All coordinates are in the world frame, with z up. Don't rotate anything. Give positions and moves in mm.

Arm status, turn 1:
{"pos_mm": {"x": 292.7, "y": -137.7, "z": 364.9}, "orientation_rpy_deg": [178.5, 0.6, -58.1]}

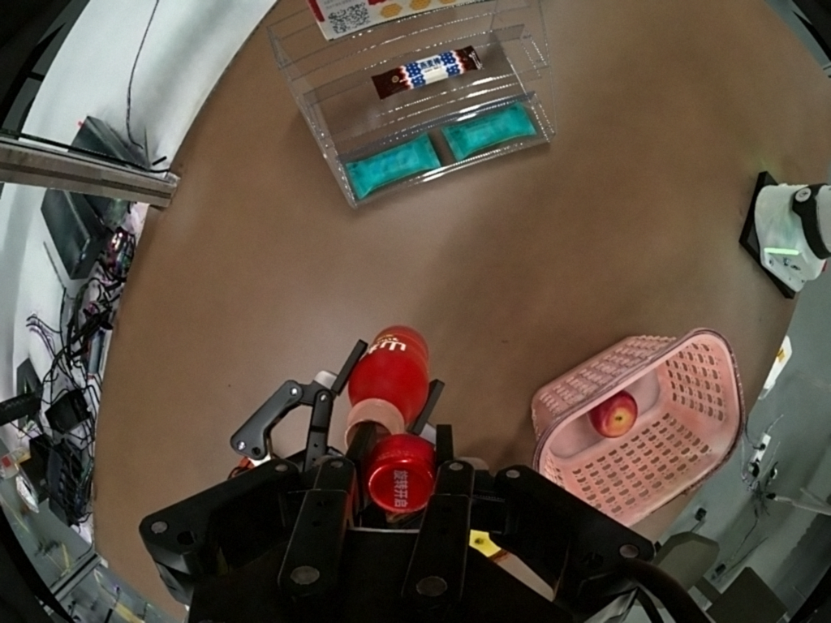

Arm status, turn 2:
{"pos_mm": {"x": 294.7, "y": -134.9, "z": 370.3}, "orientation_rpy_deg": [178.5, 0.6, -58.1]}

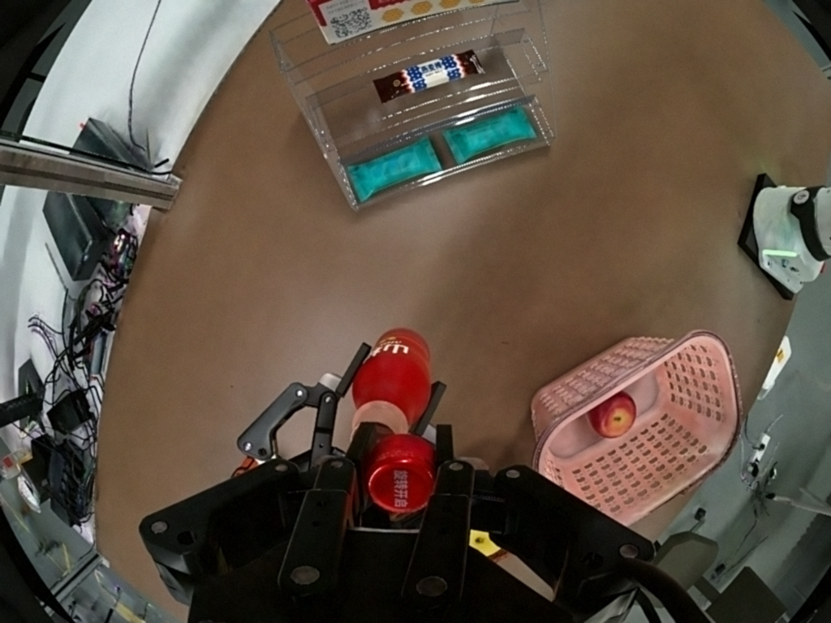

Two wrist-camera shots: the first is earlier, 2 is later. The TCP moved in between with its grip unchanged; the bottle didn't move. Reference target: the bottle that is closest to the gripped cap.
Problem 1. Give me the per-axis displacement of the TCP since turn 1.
{"x": 2.0, "y": 2.8, "z": 5.4}
